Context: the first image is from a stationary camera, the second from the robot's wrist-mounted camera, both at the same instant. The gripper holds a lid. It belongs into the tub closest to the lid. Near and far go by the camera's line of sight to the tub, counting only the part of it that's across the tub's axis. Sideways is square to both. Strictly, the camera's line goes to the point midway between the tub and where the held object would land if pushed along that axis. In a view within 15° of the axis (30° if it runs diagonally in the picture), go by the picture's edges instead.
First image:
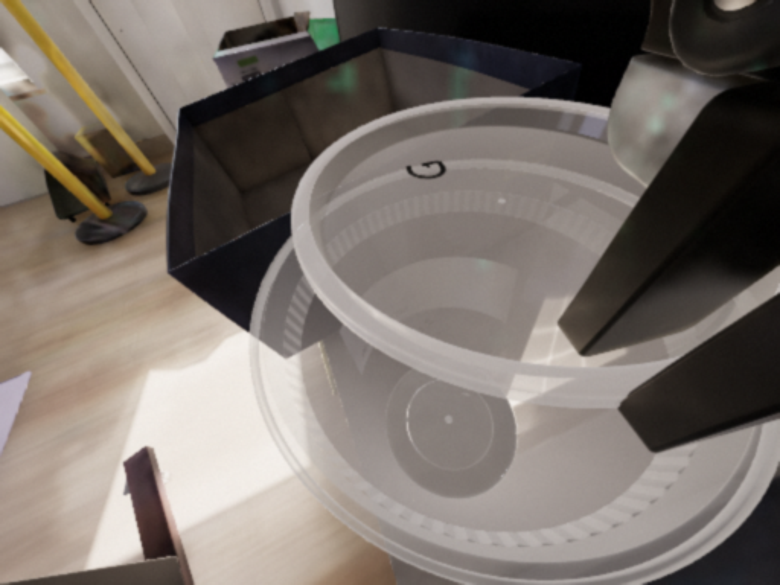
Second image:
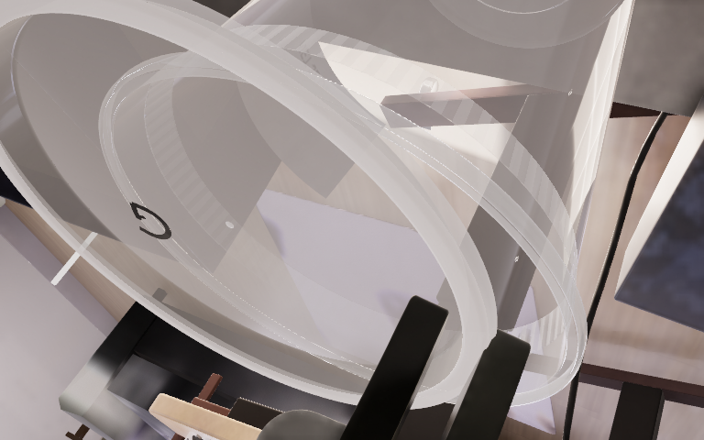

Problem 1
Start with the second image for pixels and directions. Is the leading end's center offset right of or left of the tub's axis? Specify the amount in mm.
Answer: 21.9 mm left

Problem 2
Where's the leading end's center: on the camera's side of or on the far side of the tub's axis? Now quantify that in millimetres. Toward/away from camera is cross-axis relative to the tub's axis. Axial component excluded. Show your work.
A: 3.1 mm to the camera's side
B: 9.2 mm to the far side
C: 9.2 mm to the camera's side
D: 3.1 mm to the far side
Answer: The second image: leading end at (231,223), tub at (320,270)
The first image: leading end at (501,202), tub at (468,273)
Let g be the gap along the axis, d the offset away from the second image's camera, and s the offset to the right in the second image
s ≈ -21.9 mm
In the second image it looks 1.3 mm out along the axis: 0.91 g + 0.4 d + 0.03 s = 1.3
In the first image it looks 6.5 mm across the axis (right is positive): -0.99 d + 0.12 s = 6.5
Solving: g = 6.2 mm, d = -9.2 mm
Answer: C

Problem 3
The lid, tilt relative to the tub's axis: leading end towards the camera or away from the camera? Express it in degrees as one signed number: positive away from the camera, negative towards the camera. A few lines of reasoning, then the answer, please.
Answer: Leading end at (231,223)
10 mm back along its center line: (204,259)
If it were straight, that would be at (203,260)
The difference has a component of 1.0 px towards the camera
At about 1.69 px/mm, that's 1.0 / 1.69 = 0.6 mm
Its tail end leans asin(0.6 / 10) = 3° that way, so its leading end points away from the camera
Answer: 3
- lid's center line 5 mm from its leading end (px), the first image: (505,186)
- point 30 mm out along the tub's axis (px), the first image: (482,162)
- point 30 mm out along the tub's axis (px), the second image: (250,384)
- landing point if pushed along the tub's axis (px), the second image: (247,201)
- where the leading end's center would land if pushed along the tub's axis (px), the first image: (497,220)
